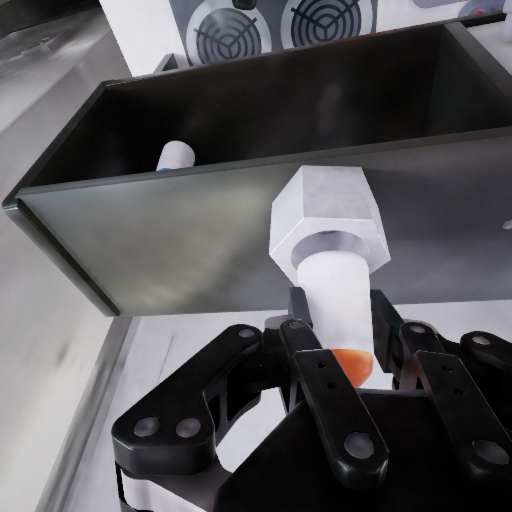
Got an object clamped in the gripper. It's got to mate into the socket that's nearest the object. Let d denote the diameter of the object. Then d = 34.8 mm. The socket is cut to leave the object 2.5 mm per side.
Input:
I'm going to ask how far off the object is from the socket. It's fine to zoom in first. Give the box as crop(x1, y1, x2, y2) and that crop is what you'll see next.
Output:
crop(240, 160, 480, 400)
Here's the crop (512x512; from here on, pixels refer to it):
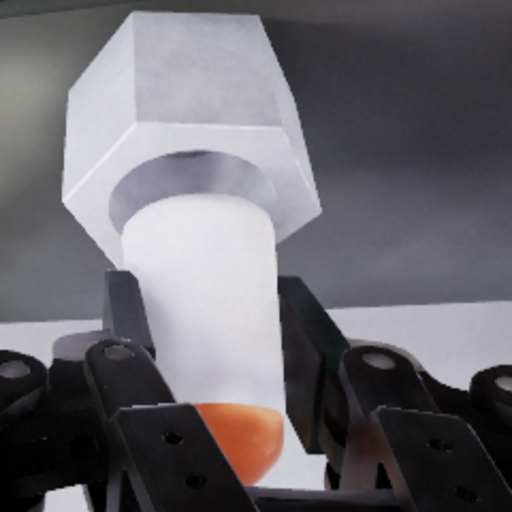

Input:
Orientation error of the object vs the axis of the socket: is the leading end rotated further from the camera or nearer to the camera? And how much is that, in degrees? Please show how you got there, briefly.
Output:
If it were straight, the object would be seen about 51° from end-on
It's seen about 64° from end-on
Its rear end leans 64 - 51 = 13° further from the camera, so its leading end points nearer to the camera
Answer: 13 deg nearer

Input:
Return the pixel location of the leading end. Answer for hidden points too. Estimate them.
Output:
[195, 223]

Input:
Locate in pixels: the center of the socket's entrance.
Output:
[190, 208]

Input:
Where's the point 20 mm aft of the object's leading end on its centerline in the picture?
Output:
[202, 302]

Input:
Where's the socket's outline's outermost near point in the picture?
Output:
[185, 150]

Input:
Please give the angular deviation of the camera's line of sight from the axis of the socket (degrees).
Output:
50

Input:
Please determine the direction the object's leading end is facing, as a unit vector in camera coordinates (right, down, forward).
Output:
[0.03, -0.89, 0.46]

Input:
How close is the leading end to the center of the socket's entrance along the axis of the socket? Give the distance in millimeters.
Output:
4.4 mm

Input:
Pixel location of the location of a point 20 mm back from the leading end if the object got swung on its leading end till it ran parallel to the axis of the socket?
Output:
[202, 293]

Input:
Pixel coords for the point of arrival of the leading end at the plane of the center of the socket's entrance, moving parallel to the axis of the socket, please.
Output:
[194, 209]
